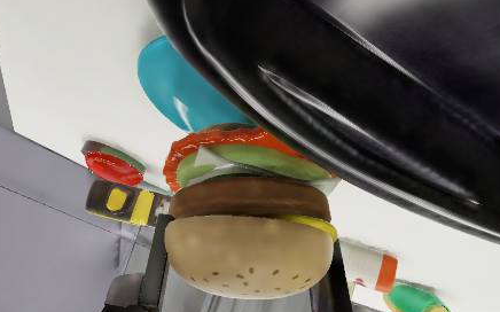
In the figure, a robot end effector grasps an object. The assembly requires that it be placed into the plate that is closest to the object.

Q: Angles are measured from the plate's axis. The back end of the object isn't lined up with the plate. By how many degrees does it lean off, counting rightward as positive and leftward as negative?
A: +18°

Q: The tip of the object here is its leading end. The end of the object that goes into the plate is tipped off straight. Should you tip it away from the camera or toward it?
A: toward

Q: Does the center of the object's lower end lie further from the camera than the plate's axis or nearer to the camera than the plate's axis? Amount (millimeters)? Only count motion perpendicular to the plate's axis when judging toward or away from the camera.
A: further, 13 mm

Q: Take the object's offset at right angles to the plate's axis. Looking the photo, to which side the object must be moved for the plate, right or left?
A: Left

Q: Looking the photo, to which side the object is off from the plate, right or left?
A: Right
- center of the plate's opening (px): x=239, y=119
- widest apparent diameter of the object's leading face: 97 px
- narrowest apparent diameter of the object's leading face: 48 px
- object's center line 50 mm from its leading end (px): x=232, y=254
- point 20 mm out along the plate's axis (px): x=223, y=158
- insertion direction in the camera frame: [0.38, -0.88, 0.27]
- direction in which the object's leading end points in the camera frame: [0.07, -0.90, 0.43]
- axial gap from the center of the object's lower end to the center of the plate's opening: 8 mm
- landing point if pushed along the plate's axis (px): x=241, y=133
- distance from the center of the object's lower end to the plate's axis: 13 mm
